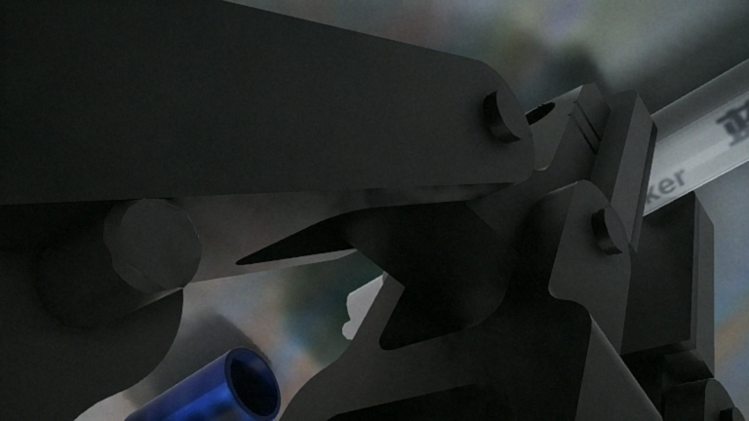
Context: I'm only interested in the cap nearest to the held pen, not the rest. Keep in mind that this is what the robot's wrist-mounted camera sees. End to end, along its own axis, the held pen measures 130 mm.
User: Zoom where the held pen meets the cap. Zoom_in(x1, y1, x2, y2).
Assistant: zoom_in(180, 231, 370, 421)
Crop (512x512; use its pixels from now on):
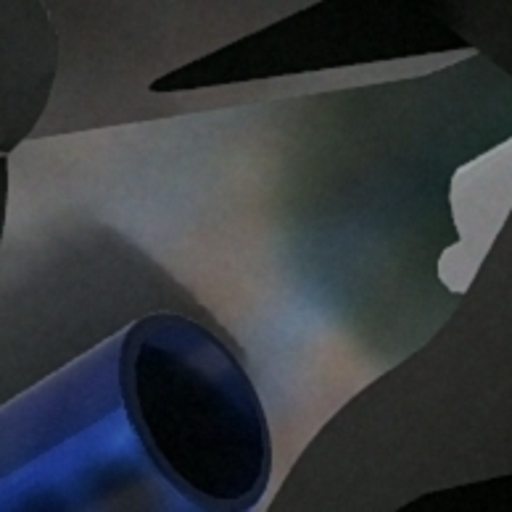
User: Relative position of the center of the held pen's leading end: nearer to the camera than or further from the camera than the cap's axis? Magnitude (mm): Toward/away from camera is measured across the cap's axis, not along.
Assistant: further, 1 mm
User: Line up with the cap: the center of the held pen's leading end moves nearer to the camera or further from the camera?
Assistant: nearer
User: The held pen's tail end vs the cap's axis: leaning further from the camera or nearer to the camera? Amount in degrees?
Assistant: 0°
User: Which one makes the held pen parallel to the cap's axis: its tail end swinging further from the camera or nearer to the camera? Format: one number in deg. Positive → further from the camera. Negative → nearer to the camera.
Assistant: 0
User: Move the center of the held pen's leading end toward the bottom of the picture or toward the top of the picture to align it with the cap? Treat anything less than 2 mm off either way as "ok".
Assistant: ok
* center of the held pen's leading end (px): [443, 279]
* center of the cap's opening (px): [201, 410]
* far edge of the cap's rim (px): [245, 385]
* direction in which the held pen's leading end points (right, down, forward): [-0.81, 0.50, 0.31]
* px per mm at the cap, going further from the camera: 7.8
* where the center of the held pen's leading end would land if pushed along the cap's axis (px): [208, 413]
